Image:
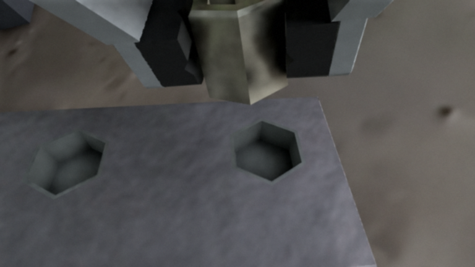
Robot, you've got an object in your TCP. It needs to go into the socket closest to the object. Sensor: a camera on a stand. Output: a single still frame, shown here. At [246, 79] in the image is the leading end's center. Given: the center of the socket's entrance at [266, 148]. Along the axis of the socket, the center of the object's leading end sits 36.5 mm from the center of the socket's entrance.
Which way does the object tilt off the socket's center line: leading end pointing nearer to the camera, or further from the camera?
nearer
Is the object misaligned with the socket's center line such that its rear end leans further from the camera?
yes
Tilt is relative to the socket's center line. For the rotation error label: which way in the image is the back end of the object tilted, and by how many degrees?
Left, 10°
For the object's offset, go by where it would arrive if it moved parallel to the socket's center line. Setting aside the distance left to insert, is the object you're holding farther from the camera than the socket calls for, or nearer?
Nearer
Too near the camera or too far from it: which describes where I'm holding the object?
Too near the camera.
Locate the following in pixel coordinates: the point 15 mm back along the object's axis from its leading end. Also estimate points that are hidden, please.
[238, 26]
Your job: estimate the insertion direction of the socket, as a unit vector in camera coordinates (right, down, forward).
[0.00, 0.60, 0.80]
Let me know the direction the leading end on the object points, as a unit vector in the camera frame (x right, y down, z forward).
[0.15, 0.73, 0.67]
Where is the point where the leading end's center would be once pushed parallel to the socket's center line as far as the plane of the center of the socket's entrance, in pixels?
[243, 150]
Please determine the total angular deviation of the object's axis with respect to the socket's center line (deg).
14
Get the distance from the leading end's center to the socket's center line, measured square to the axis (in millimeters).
9
